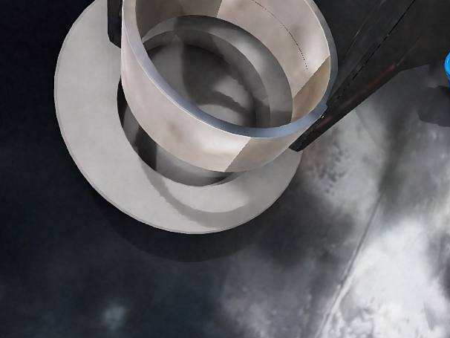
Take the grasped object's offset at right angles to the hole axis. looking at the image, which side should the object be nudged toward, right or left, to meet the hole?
right

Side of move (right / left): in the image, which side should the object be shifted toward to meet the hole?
Right

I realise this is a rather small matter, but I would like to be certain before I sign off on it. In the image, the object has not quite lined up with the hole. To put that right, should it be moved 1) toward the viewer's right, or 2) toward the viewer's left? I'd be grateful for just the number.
1

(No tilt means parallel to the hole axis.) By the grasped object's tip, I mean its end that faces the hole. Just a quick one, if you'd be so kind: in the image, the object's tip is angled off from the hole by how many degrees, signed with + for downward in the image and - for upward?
+17°

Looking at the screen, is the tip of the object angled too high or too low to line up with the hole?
Too low

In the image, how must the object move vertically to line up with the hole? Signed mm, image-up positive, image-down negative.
-1.2 mm

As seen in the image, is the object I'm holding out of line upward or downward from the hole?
upward

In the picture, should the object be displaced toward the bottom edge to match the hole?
Yes

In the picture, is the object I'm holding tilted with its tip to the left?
No
